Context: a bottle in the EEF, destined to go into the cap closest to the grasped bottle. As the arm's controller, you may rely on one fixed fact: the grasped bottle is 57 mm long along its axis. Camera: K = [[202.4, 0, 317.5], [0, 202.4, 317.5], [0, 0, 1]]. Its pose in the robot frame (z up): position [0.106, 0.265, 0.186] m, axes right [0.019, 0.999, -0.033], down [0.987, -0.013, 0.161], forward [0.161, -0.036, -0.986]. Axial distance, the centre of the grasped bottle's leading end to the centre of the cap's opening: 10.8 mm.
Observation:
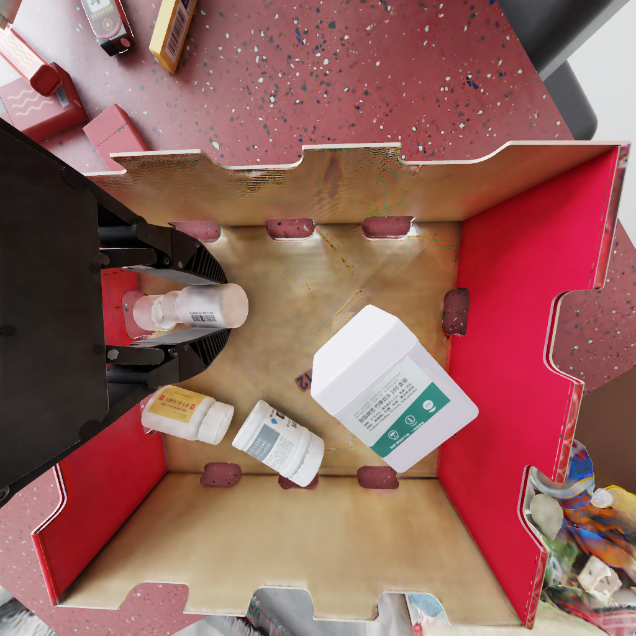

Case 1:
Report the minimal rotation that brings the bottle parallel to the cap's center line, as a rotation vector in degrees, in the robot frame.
[-12, 0, -1]
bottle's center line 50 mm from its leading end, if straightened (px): (235, 306)
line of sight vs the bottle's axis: 41°

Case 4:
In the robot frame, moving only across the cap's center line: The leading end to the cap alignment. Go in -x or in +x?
+x

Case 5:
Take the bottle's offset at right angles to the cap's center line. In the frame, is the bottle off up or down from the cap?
up

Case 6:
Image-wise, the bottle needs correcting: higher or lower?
Lower

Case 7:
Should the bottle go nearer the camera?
No

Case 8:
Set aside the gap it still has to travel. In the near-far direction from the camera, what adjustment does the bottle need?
Move it farther from the camera.

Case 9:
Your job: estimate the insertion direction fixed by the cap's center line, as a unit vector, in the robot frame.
[0.00, -1.00, 0.00]
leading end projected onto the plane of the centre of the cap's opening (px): (163, 307)
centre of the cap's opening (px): (166, 312)
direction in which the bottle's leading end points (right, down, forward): [-0.97, 0.00, 0.24]

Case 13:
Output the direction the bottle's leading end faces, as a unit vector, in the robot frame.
[0.02, -0.98, -0.20]

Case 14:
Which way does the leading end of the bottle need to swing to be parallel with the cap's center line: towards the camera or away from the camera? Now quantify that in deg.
towards, 12°

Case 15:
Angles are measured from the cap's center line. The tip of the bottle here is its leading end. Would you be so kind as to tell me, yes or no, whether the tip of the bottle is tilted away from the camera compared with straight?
Yes
